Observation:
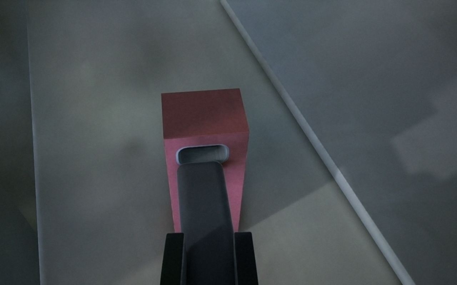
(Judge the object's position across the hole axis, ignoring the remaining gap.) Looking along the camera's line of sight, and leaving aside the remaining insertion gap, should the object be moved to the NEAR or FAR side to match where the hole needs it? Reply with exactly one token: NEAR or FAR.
NEAR
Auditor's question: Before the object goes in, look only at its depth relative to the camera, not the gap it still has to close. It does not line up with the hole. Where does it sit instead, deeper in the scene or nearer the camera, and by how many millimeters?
Deeper in the scene, 7.0 mm
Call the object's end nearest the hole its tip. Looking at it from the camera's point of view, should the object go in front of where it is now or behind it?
front
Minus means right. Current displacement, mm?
2.4 mm
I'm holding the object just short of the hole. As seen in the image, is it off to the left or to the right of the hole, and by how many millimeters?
To the left, 2.4 mm
